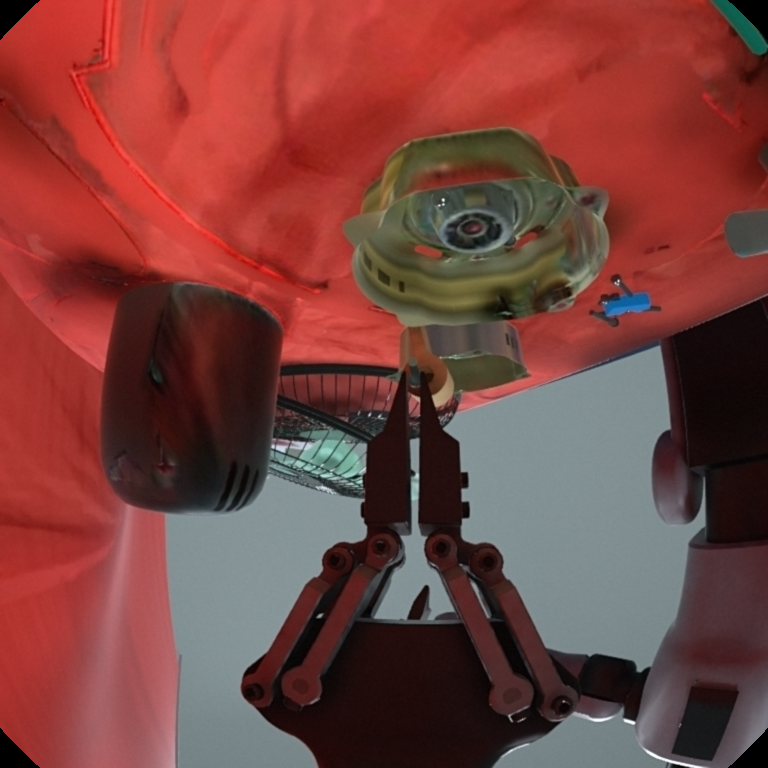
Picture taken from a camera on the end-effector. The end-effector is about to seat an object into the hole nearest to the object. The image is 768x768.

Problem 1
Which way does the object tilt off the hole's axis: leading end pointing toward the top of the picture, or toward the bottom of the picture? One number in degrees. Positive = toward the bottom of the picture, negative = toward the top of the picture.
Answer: 7.4

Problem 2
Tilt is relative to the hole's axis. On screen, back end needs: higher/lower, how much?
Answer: Lower, 7.4°

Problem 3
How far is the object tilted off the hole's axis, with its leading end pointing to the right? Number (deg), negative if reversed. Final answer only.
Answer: -9.4

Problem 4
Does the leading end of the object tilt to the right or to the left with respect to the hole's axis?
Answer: left

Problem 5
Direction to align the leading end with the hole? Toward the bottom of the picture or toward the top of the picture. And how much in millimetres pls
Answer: up, 3.8 mm

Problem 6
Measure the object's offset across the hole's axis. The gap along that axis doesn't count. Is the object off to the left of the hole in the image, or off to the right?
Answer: It's off to the left.

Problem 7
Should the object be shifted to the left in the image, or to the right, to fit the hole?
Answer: It should be shifted to the right.

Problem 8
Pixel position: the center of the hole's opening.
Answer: (424, 375)

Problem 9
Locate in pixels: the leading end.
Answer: (416, 381)

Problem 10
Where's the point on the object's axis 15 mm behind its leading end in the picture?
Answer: (413, 365)

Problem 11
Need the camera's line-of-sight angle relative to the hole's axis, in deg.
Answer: 20.3 degrees

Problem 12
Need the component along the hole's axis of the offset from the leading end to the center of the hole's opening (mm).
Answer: 4.1 mm

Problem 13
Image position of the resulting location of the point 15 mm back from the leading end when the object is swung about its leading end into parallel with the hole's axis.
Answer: (406, 371)

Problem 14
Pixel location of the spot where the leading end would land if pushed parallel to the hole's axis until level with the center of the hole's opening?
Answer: (418, 384)
